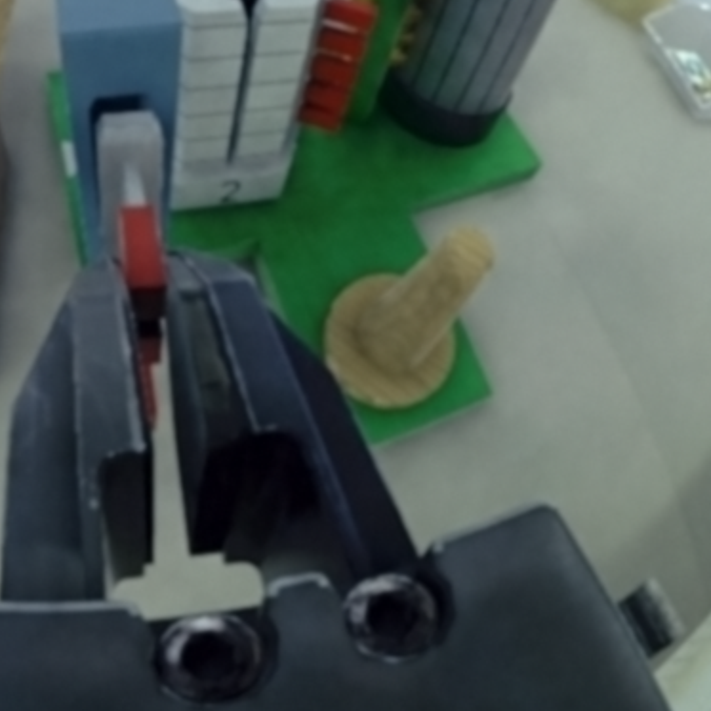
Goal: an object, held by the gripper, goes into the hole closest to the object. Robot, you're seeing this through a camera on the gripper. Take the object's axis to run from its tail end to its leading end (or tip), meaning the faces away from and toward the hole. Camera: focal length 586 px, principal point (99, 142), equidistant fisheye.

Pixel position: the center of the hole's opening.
(124, 216)
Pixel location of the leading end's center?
(128, 257)
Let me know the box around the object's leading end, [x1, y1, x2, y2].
[95, 107, 157, 355]
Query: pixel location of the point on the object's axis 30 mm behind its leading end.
(141, 364)
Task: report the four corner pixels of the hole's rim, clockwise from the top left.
(87, 98), (154, 92), (147, 287), (105, 292)
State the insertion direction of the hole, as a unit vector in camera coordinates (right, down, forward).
[-0.09, -0.76, 0.65]
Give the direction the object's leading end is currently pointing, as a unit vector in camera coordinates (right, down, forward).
[-0.05, -0.58, 0.81]
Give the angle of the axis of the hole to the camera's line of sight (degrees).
57.2°
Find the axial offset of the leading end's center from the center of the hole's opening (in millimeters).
11 mm
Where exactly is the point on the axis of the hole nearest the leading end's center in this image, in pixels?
(130, 254)
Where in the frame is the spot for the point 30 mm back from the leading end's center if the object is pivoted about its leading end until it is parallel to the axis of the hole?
(144, 379)
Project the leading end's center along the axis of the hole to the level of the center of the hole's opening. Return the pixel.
(123, 219)
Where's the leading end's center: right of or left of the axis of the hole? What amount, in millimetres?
0 mm
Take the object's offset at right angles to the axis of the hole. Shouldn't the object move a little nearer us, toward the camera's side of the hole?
Yes
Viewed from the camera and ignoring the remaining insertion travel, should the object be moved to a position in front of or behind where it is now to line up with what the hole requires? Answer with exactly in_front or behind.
in_front
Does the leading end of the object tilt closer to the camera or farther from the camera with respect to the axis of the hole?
Farther
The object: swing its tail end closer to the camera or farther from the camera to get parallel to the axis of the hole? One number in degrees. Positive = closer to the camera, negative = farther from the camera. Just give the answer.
-14.1
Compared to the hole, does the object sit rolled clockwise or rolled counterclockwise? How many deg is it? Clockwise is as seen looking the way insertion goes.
Clockwise, 1.5°
